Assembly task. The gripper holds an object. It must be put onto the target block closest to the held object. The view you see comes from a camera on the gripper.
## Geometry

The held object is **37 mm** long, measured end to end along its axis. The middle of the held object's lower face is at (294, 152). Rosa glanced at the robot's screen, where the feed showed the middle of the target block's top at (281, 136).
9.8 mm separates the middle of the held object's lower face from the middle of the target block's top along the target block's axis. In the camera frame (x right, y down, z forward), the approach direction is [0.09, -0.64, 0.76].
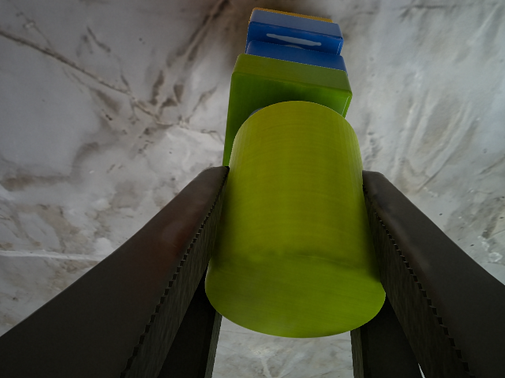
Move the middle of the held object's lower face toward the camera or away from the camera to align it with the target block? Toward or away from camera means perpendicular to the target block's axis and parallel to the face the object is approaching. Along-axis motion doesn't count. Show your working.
Leading end at (294, 152), target block at (281, 136)
Gap along the axis ≈ 9.8 mm
Pushed straight on, it lands at (294, 130)
Its miss has a component of 5.9 px toward the camera
Scale that way ≈ 3.42 px/mm
Offset = 5.9 / 3.42 = 1.7 mm
Answer: Away
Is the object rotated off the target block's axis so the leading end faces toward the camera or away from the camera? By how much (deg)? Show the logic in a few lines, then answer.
If it were straight, the object would be seen about 34° from end-on
It's seen about 39° from end-on
Its rear end leans 39 - 34 = 5° away from the camera, so its leading end points toward the camera
Answer: 5° toward
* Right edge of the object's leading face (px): (358, 154)
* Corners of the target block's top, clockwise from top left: (230, 73), (354, 92), (322, 187), (222, 172)
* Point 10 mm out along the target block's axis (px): (280, 159)
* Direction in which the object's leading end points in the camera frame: [0.09, -0.71, 0.70]
